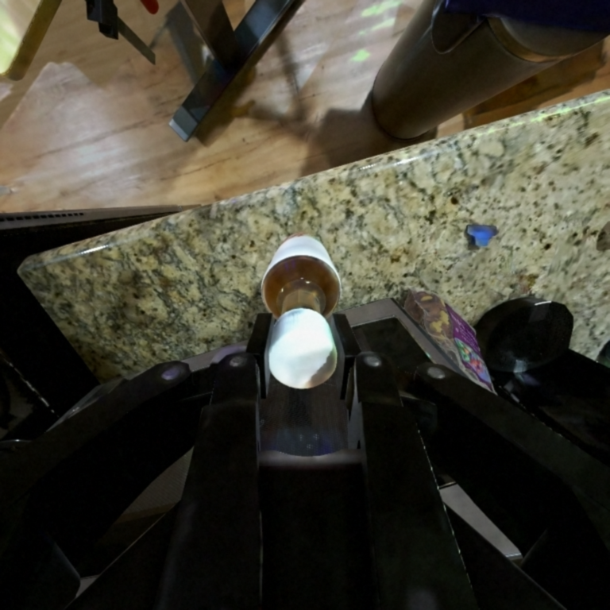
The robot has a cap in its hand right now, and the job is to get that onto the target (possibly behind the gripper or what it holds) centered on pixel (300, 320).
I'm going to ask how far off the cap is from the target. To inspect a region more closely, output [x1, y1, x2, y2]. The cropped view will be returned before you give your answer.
[220, 280, 350, 410]
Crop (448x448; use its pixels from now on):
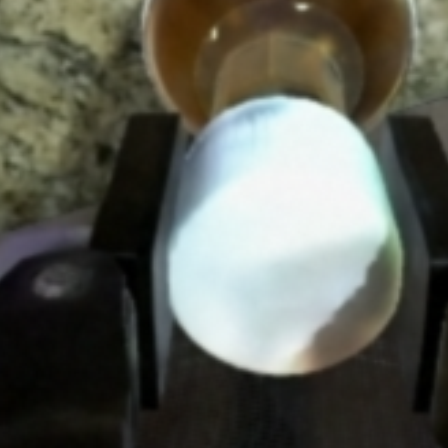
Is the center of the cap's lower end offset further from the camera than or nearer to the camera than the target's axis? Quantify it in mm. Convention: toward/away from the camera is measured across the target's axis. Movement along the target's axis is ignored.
Nearer, 3.3 mm
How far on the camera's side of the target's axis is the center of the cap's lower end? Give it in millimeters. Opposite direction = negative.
3.3
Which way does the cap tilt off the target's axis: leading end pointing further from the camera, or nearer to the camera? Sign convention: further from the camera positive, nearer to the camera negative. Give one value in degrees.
0
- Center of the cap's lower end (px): [280, 190]
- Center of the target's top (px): [277, 140]
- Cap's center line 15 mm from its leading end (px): [282, 246]
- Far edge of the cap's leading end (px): [280, 275]
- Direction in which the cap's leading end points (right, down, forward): [-0.03, -0.39, 0.92]
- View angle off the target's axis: 27°
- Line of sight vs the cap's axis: 30°
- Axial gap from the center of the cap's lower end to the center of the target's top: 22.6 mm
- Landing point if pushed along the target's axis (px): [279, 123]
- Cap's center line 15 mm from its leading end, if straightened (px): [280, 247]
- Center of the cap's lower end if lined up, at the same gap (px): [277, 208]
